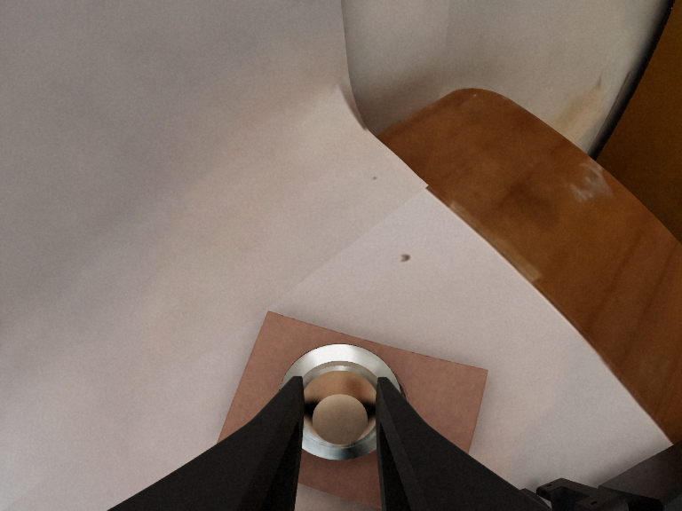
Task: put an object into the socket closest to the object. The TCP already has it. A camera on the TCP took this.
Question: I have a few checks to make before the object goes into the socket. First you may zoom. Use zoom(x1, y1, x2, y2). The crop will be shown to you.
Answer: zoom(240, 300, 440, 500)
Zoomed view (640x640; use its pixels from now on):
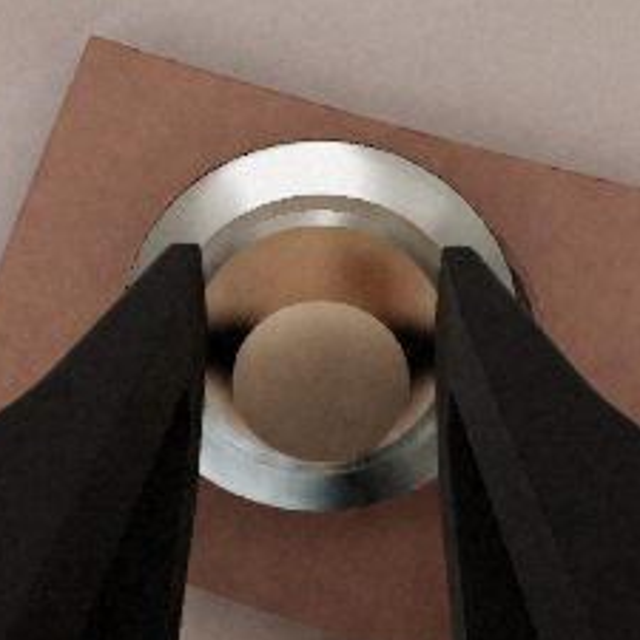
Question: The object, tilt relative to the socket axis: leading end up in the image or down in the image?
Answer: Up
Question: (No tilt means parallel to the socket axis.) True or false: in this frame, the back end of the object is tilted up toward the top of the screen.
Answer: False
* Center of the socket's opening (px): x=387, y=341
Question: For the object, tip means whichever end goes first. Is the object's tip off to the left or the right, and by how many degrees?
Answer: The left, 6°
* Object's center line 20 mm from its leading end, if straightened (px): x=300, y=318
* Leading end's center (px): x=320, y=329
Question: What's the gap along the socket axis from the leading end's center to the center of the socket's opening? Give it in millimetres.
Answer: Hard to tell when looking along the axis: probably 30 to 48 mm. A side view would help.
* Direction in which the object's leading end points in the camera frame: [-0.01, 0.16, 0.99]
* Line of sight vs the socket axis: 3 degrees
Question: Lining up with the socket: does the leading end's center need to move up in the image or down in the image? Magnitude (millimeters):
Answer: Up, 0.4 mm
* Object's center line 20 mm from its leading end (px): x=320, y=383
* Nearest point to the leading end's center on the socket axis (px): x=374, y=326
